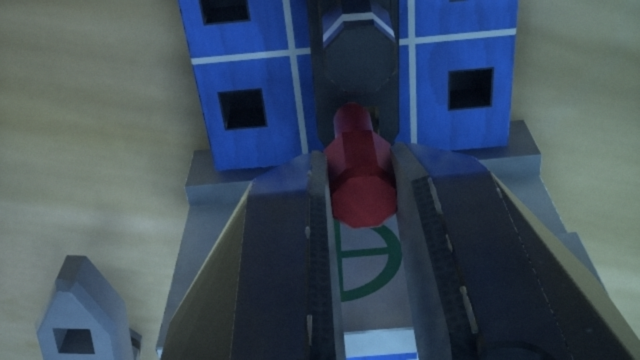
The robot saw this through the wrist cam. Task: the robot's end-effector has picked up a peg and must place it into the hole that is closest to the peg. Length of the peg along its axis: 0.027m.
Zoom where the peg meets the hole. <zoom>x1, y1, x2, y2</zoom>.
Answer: <zoom>250, 20, 450, 220</zoom>
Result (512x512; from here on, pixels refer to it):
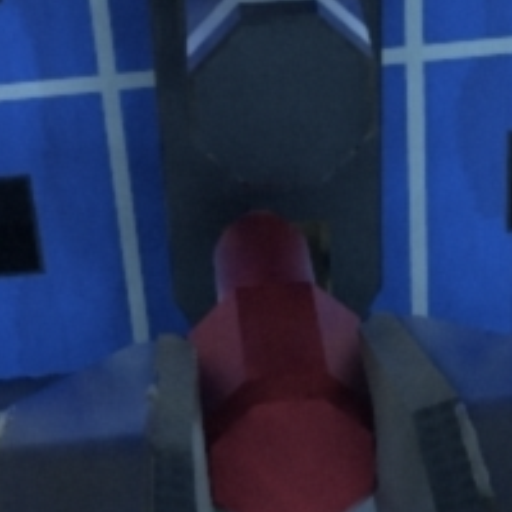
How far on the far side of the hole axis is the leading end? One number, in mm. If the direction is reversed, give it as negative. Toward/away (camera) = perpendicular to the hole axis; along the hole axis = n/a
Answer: -3.7
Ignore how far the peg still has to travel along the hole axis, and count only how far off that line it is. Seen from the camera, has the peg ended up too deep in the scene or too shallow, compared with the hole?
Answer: Too shallow
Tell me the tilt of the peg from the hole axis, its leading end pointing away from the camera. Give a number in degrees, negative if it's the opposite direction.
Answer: 0
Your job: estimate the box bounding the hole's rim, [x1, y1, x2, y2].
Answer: [219, 219, 331, 320]
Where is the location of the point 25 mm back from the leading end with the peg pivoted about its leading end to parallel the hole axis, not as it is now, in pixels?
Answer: (279, 450)
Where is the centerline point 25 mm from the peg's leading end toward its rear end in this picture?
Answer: (289, 446)
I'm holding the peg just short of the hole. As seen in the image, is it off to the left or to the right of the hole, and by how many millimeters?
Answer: To the left, 1.0 mm
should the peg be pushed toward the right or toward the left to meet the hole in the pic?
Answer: toward the right
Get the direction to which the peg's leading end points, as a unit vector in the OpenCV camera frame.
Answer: [-0.03, -0.57, 0.82]
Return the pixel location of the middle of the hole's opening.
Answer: (276, 270)
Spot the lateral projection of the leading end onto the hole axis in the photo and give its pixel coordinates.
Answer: (277, 279)
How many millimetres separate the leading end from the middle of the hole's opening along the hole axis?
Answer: 1.2 mm
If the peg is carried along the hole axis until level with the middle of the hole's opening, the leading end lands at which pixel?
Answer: (257, 227)
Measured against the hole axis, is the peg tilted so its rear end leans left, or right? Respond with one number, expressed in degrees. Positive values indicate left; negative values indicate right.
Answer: -1
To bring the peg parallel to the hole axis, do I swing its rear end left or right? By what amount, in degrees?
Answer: left, 1°
